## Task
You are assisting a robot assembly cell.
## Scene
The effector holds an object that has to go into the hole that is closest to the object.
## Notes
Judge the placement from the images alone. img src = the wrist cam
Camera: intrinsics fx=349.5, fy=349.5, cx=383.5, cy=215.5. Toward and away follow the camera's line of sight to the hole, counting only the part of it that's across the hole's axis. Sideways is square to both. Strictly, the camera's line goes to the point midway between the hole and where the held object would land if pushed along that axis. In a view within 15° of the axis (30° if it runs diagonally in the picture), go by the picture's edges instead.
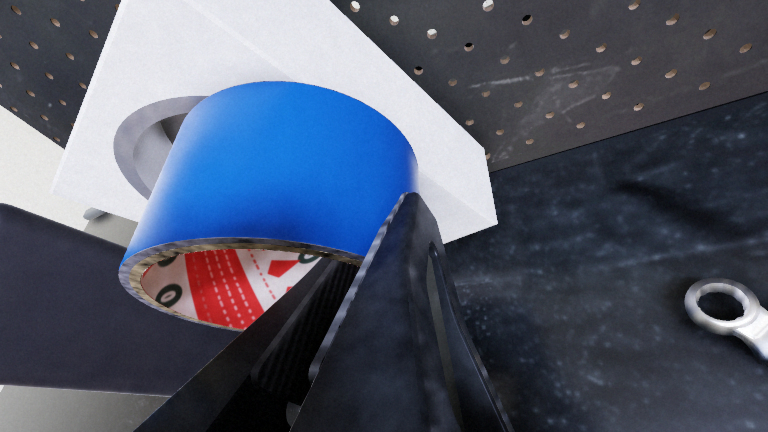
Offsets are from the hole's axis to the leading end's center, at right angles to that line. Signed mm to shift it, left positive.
16.8 mm
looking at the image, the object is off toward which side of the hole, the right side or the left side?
the right side
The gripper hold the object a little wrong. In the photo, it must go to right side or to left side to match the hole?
Left side
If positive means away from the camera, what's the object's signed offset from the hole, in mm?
-20.1 mm
